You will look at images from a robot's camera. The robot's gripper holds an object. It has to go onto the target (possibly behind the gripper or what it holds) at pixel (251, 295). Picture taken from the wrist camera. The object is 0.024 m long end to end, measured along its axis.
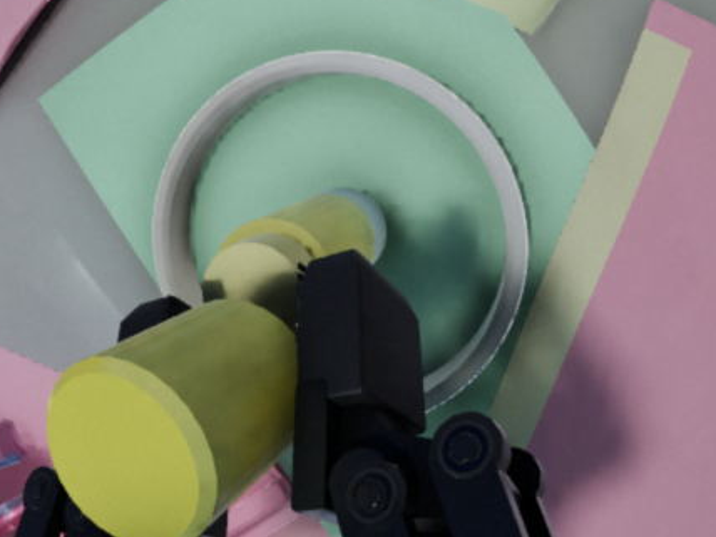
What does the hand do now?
Swing the object's rear end 8.5 degrees right, pivoting on its leading end. Shift the object 6 mm left and 5 mm up in the image. Then push it straight on.
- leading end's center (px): (237, 381)
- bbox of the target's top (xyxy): [202, 243, 303, 346]
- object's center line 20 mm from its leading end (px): (141, 446)
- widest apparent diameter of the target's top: 108 px
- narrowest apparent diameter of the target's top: 98 px
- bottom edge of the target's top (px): (251, 347)
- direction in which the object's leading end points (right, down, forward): [0.45, -0.20, 0.87]
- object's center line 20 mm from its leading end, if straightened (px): (167, 449)
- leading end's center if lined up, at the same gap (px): (192, 337)
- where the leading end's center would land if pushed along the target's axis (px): (288, 331)
